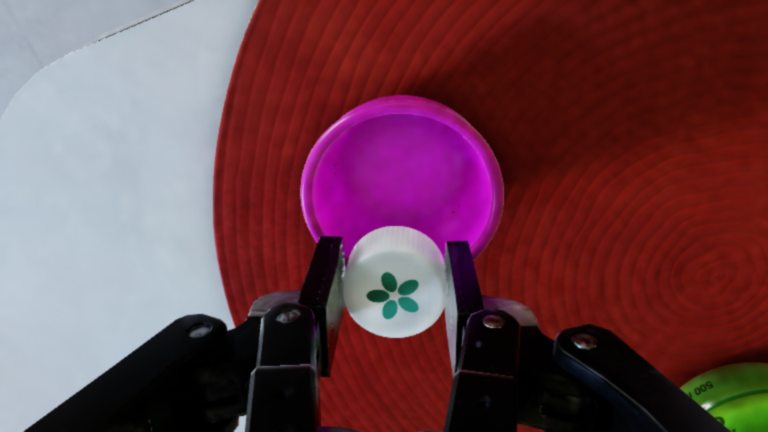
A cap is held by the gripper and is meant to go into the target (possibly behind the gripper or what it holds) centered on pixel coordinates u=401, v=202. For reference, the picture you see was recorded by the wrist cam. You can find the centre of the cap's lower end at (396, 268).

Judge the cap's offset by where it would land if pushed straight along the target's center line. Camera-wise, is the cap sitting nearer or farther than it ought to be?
farther
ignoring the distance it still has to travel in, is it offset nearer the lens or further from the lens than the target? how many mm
further from the lens, 21.6 mm
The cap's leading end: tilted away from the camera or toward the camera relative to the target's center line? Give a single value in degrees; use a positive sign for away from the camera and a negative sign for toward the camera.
+3
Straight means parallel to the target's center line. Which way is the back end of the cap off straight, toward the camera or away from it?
Toward the camera, by 3°.
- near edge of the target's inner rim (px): (406, 113)
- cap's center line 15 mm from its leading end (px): (394, 294)
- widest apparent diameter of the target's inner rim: 183 px
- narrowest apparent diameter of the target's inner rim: 166 px
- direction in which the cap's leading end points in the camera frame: [0.04, -0.40, 0.92]
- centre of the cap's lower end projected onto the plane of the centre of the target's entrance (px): (396, 266)
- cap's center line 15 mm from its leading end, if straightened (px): (394, 296)
